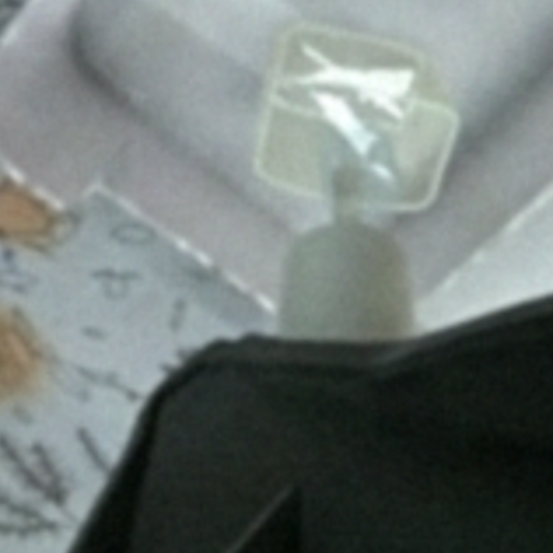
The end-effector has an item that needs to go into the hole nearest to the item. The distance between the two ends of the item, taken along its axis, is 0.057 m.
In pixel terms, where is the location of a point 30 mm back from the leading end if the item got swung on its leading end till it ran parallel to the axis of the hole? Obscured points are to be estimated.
(360, 285)
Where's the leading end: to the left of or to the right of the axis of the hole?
Left
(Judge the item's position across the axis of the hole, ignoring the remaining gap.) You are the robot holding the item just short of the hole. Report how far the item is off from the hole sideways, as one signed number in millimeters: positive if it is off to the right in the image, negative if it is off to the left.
-1.5 mm
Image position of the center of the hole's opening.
(361, 194)
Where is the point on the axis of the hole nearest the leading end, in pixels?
(362, 204)
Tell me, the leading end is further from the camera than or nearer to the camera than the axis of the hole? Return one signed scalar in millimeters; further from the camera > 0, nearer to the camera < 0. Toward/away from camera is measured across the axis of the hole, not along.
-5.9
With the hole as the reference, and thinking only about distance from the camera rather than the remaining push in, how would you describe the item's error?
Closer to the camera than the target
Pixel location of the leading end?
(348, 168)
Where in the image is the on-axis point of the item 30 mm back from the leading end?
(345, 292)
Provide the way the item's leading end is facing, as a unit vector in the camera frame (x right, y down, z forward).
[0.06, -0.56, 0.83]
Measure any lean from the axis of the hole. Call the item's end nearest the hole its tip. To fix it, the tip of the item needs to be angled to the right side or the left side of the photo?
It needs to be angled to the left side.
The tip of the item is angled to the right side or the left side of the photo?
It is angled to the right side.
